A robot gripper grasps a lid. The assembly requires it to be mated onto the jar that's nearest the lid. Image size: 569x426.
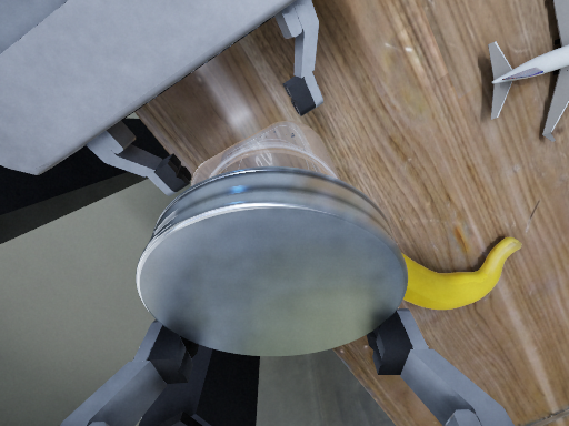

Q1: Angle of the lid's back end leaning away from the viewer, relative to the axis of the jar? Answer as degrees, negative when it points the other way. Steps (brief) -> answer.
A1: Leading end at (274,267)
10 mm back along its center line: (274,291)
If it were straight, that would be at (274,284)
The difference has a component of 8.4 px away from the viewer
At about 2.53 px/mm, that's 8.4 / 2.53 = 3.3 mm
Its back end leans asin(3.3 / 10) = 19° that way, so its leading end points toward the viewer
So: 19
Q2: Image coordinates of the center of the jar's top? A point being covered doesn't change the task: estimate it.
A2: (273,229)
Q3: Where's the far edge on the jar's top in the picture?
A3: (274,294)
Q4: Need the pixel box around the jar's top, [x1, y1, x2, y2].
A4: [194, 149, 352, 294]
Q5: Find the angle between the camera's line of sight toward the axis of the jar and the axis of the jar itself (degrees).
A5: 24 degrees
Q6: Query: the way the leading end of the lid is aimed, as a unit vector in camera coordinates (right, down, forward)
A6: [-0.02, -0.64, 0.77]
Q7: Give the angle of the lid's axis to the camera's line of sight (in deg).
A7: 52 degrees
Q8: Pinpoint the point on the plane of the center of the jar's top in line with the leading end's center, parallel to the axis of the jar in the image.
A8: (274,231)
